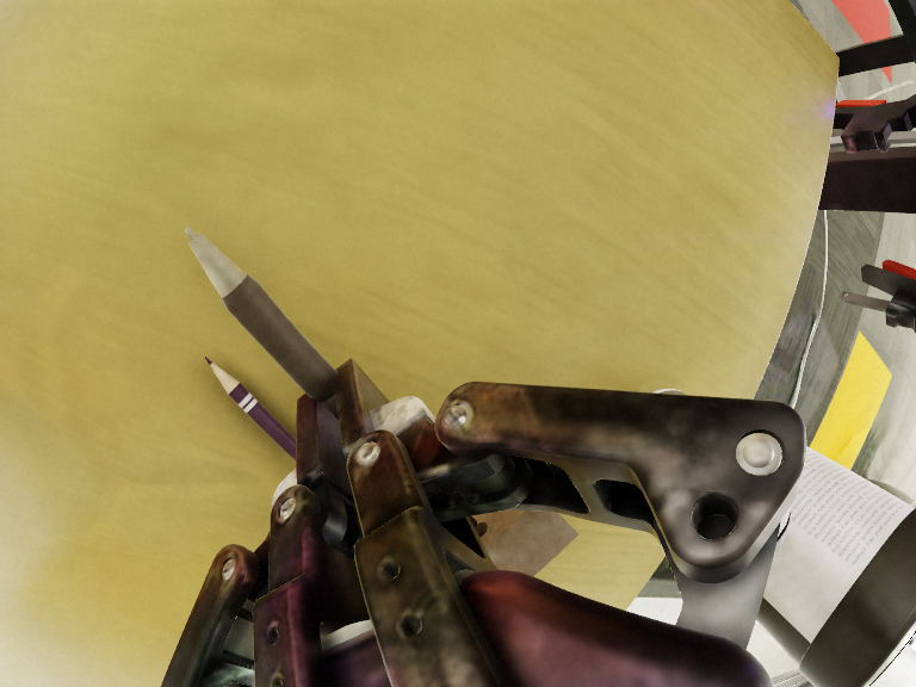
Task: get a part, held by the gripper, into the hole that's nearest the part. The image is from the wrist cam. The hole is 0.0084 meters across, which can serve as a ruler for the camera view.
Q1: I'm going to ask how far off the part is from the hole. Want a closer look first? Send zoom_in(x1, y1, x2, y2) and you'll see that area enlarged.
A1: zoom_in(400, 460, 520, 580)
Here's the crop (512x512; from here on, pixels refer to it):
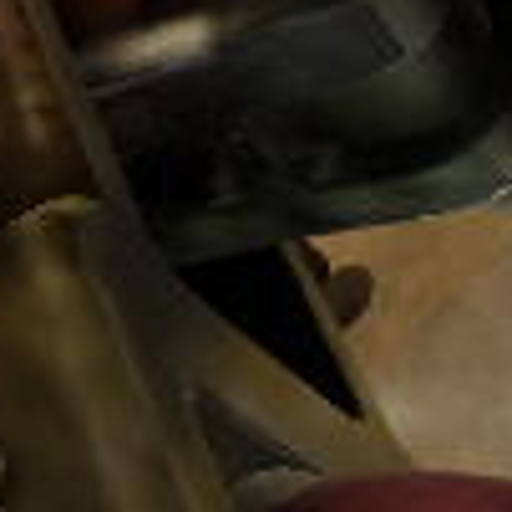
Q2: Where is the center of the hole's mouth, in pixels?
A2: (338, 300)
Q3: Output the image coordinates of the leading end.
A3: (305, 277)
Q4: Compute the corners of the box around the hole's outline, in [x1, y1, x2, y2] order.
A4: [302, 264, 374, 338]
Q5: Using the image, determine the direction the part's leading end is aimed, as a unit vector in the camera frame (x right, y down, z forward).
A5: [0.48, 0.69, 0.53]
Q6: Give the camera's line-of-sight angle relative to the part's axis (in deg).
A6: 38.4
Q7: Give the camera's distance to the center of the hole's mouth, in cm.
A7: 18.0 cm
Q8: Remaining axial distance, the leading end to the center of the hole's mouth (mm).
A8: 6 mm
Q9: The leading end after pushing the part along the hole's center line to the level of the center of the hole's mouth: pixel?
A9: (344, 311)
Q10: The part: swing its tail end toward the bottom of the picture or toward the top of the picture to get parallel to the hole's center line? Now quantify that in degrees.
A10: 0.0 degrees
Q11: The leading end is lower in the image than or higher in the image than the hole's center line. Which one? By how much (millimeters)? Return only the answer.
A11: 0 mm
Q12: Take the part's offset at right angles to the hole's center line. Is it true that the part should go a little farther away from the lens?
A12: Yes
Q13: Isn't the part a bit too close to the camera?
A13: Yes
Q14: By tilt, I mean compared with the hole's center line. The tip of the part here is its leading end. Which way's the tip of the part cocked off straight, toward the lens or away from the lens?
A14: Away
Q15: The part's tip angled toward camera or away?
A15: away
